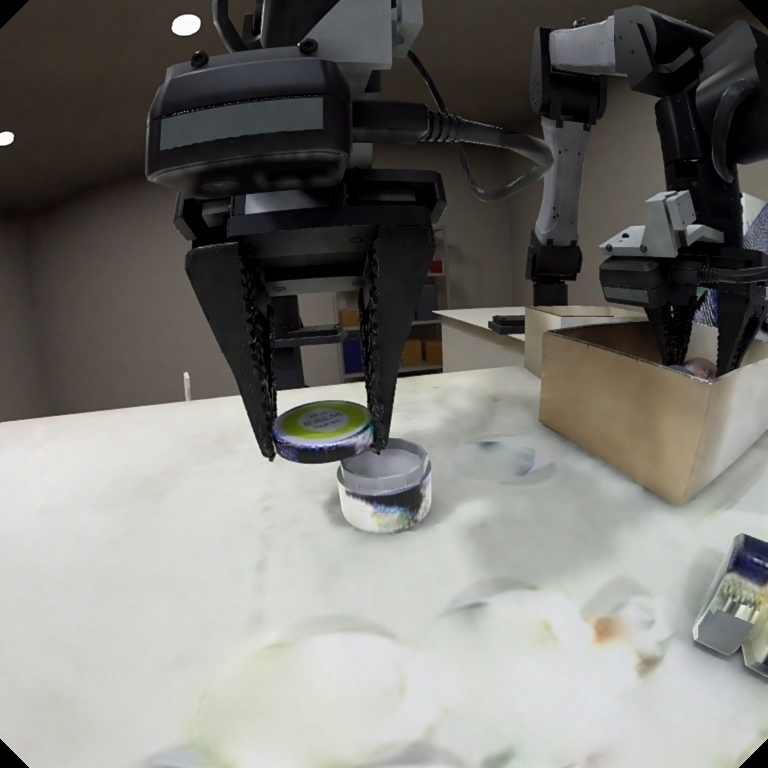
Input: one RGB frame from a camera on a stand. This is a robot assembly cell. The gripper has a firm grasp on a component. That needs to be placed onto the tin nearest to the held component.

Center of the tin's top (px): (383, 456)
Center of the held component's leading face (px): (324, 435)
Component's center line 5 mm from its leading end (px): (322, 424)
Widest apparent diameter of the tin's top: 86 px
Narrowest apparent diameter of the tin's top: 41 px
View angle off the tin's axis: 62°
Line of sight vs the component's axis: 62°
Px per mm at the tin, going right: 2.5
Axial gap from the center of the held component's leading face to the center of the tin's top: 11 mm
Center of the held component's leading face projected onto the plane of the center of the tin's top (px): (327, 461)
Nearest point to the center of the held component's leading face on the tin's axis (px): (381, 430)
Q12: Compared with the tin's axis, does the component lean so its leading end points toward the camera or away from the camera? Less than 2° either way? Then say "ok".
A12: Away
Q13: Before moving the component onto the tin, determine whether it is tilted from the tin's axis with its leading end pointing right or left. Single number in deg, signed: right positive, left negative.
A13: -1
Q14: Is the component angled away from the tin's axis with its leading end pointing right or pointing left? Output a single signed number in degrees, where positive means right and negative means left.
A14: -1
